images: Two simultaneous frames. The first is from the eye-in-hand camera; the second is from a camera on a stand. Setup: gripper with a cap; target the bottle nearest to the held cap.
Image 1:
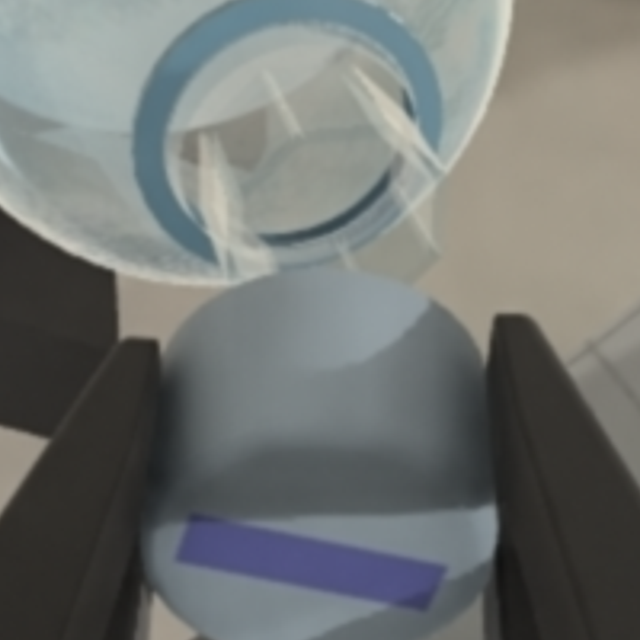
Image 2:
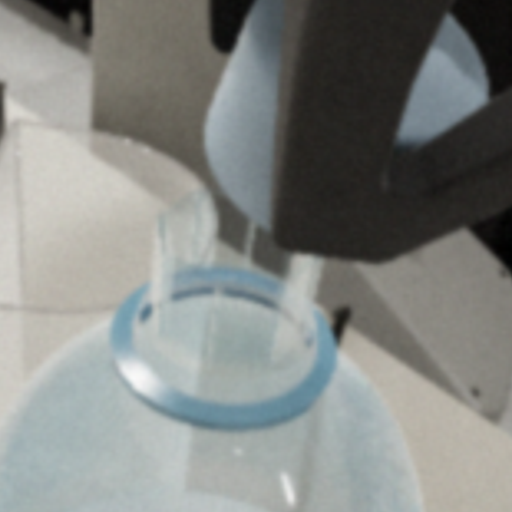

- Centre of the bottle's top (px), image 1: (338, 228)
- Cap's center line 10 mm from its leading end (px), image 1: (320, 485)
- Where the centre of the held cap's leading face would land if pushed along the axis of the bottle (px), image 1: (281, 299)
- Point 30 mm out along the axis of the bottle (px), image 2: (270, 21)
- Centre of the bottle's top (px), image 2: (239, 235)
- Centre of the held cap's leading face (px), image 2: (319, 158)
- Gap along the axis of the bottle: 15.5 mm
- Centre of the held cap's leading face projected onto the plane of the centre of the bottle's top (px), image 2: (299, 260)
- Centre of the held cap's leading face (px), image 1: (322, 397)

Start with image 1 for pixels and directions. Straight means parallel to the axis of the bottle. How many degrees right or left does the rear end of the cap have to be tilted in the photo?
17° right.

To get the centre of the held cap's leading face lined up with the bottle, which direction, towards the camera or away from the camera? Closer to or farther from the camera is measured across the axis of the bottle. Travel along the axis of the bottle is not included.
Towards

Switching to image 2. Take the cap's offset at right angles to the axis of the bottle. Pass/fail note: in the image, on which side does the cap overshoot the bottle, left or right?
Right

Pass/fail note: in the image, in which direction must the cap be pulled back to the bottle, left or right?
Left
